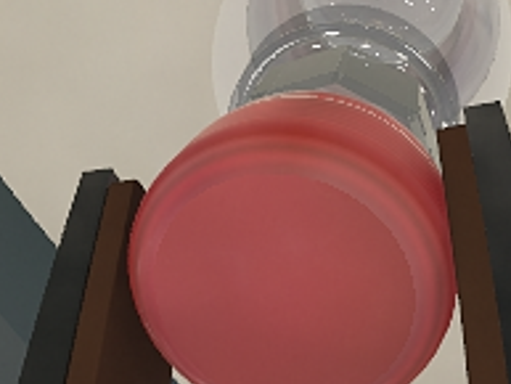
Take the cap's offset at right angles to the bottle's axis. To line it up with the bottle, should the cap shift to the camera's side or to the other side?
the camera's side
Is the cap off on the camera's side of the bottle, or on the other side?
the other side
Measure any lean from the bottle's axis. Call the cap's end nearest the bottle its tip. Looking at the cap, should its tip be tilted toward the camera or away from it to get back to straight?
toward
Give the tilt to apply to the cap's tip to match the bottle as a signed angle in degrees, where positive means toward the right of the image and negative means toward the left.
-2°
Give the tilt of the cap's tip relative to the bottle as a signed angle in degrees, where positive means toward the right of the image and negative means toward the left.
+2°
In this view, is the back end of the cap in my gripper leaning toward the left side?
Yes
